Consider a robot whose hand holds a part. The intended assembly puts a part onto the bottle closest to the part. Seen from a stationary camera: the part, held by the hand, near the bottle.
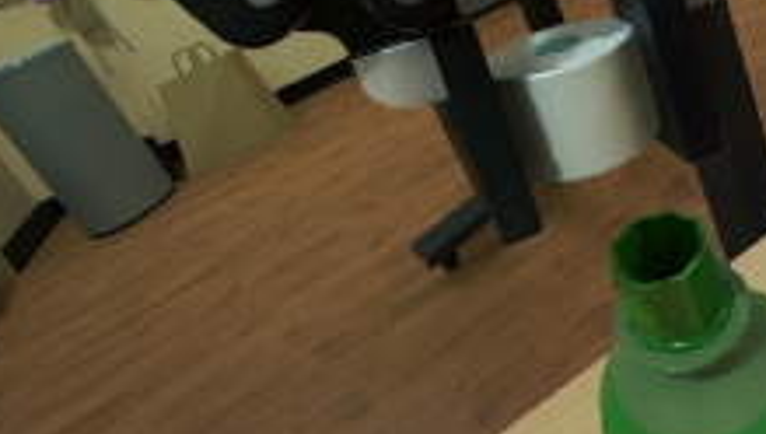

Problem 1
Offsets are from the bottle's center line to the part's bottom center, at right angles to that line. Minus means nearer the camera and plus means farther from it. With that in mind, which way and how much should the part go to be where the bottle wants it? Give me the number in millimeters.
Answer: +8.1 mm
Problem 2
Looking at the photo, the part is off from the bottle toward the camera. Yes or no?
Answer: Yes
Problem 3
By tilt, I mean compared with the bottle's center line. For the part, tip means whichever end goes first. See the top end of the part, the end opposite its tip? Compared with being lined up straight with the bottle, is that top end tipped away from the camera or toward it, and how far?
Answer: Away from the camera, 4.9 degrees.
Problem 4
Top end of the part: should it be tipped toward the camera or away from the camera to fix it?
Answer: toward
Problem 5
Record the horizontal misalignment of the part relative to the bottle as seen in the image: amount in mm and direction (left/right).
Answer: 5.6 mm left
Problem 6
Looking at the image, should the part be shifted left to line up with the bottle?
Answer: No
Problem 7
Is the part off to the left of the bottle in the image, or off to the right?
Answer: It's off to the left.
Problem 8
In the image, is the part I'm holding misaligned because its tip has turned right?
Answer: No
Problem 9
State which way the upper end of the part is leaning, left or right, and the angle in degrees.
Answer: Right, 4.3 degrees
